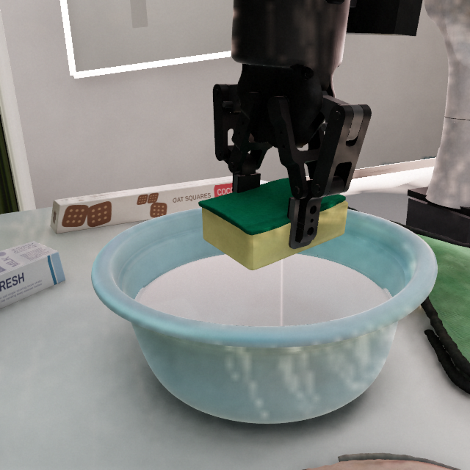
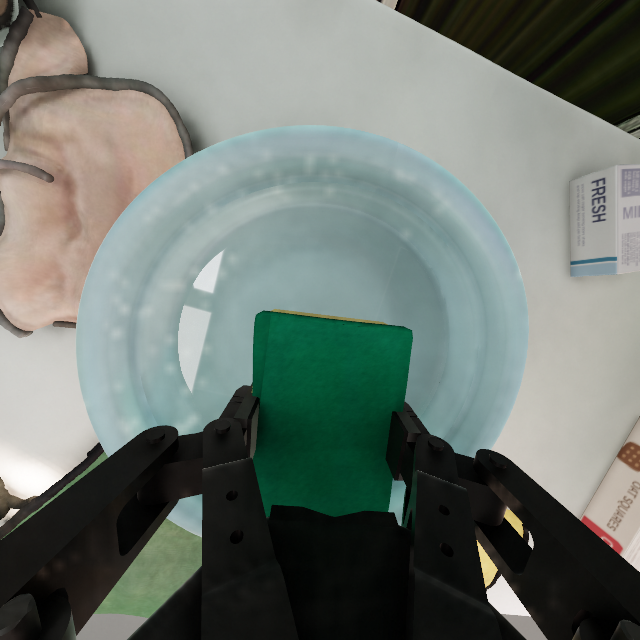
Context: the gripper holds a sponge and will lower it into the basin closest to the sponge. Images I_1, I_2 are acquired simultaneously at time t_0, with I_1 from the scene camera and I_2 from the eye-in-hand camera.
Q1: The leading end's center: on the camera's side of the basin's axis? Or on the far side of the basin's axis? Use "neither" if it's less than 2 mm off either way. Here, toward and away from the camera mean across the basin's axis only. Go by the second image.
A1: far side
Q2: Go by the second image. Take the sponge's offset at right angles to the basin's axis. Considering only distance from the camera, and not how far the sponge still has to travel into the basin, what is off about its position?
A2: It is too far from the camera
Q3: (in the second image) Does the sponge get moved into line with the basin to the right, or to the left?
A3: right
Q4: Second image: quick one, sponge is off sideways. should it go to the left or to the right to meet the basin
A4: to the right
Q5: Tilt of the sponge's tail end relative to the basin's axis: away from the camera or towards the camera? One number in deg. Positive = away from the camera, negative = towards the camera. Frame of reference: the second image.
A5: -5
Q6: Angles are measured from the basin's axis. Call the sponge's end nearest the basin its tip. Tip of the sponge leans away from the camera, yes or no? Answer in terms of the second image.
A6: Yes
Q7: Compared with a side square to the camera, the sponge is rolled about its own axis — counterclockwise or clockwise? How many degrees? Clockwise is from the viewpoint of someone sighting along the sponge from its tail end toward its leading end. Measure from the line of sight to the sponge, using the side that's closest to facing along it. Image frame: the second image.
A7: clockwise, 8°
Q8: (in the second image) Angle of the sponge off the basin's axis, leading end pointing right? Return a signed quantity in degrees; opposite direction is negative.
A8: +4
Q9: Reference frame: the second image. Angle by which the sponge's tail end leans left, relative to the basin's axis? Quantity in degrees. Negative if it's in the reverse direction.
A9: +4
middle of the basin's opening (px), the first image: [261, 269]
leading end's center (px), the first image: [273, 236]
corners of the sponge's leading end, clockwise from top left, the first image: [199, 239], [289, 209], [346, 234], [252, 272]
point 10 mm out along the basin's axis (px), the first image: [261, 257]
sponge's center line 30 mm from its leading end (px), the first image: [274, 201]
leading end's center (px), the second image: [321, 399]
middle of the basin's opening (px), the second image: [320, 364]
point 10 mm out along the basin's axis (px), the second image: [322, 370]
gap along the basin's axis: 25.0 mm
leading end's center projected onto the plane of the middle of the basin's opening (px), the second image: [316, 379]
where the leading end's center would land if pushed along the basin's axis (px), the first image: [273, 266]
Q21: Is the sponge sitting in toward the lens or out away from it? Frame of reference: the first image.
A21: out
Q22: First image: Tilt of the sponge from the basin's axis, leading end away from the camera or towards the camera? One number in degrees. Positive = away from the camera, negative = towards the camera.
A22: +6
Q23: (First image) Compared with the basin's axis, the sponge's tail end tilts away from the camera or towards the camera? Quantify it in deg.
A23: towards, 6°
